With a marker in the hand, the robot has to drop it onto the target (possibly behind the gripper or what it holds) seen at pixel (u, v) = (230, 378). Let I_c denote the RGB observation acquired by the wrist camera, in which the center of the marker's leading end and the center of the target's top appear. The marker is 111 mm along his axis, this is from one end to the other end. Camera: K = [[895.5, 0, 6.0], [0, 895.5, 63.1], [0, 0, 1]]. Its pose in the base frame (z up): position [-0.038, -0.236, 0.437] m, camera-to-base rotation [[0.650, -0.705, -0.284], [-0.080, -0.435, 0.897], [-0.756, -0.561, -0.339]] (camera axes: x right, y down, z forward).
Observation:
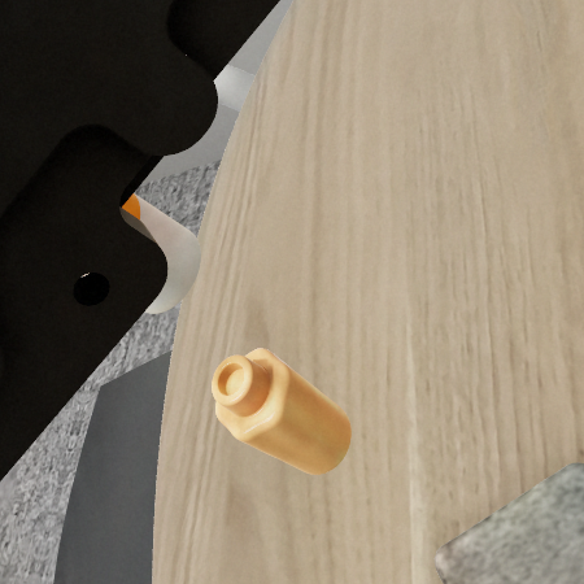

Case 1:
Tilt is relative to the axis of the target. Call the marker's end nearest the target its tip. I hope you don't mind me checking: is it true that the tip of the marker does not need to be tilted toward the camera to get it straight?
No
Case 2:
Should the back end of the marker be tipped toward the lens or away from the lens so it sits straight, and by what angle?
Away from the lens, 3°
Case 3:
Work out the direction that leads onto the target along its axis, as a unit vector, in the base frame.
[0.00, 0.00, -1.00]
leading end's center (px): (166, 270)
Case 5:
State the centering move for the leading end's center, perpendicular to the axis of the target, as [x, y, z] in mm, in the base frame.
[-11.3, -0.7, 0.0]
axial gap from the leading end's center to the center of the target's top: 29.9 mm
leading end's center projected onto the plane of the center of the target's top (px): (269, 342)
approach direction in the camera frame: [0.76, 0.56, 0.34]
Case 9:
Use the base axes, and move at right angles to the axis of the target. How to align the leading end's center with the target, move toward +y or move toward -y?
-y
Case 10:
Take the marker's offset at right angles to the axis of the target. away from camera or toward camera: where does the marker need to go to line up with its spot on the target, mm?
away from camera, 4.1 mm
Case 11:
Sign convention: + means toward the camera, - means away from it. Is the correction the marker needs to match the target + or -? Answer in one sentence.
The correction is -.
